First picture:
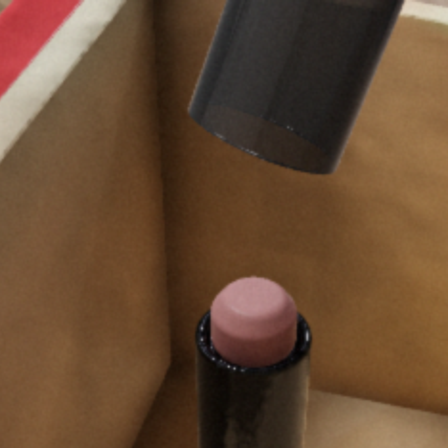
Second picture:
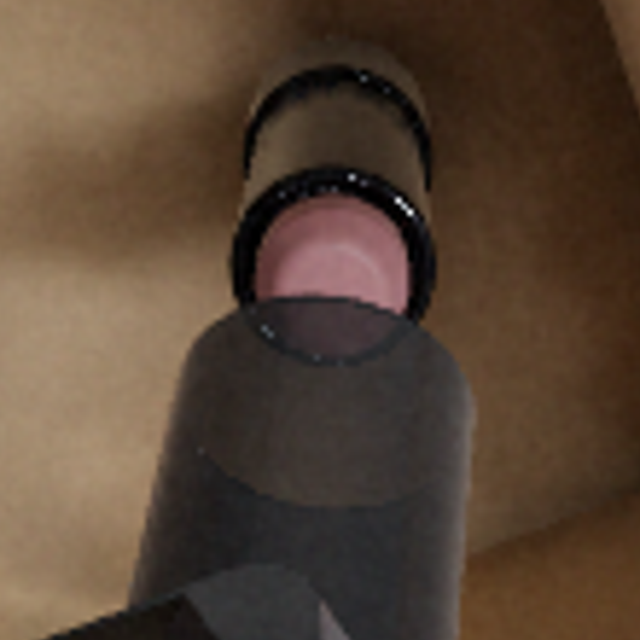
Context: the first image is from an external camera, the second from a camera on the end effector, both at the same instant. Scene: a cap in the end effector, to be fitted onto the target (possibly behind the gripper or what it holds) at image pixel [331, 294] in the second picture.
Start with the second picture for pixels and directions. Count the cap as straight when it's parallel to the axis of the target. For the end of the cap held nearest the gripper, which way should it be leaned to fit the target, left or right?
right

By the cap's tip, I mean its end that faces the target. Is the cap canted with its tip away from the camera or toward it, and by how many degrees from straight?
Tip toward the camera, 25°

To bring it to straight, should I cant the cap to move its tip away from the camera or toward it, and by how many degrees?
Tip away from the camera, 25°

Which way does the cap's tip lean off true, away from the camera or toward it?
Toward
